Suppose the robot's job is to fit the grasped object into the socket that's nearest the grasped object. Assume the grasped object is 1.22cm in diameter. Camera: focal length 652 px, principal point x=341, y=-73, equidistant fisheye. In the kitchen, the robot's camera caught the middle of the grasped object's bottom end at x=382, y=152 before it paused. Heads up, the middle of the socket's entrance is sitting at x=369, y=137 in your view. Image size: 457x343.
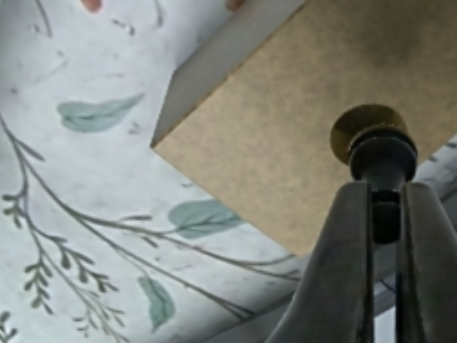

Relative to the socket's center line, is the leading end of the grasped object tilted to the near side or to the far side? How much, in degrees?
Far side, 3°

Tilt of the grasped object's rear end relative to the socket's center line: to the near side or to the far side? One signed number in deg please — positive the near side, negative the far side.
3

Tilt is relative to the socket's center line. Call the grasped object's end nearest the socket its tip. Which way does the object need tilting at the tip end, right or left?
Left

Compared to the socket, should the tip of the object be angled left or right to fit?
Left.

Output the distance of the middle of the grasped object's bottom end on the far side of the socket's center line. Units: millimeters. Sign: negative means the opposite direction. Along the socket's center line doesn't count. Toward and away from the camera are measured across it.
-7.7

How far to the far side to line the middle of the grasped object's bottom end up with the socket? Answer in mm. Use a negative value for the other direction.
7.7

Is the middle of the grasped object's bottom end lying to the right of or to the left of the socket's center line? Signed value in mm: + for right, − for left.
1.8

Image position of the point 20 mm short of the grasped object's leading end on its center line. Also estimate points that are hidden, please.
x=384, y=221

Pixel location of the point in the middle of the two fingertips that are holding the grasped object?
x=384, y=206

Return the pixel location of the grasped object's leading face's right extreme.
x=416, y=145

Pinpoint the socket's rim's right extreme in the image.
x=407, y=127

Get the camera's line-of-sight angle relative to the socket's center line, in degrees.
33°

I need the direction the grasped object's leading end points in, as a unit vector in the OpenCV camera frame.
[0.04, -0.22, 0.98]

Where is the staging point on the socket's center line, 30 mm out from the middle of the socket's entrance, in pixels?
x=392, y=228

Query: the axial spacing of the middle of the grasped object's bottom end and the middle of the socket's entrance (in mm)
17.9 mm

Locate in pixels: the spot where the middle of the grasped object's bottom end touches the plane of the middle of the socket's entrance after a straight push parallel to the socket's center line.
x=369, y=104
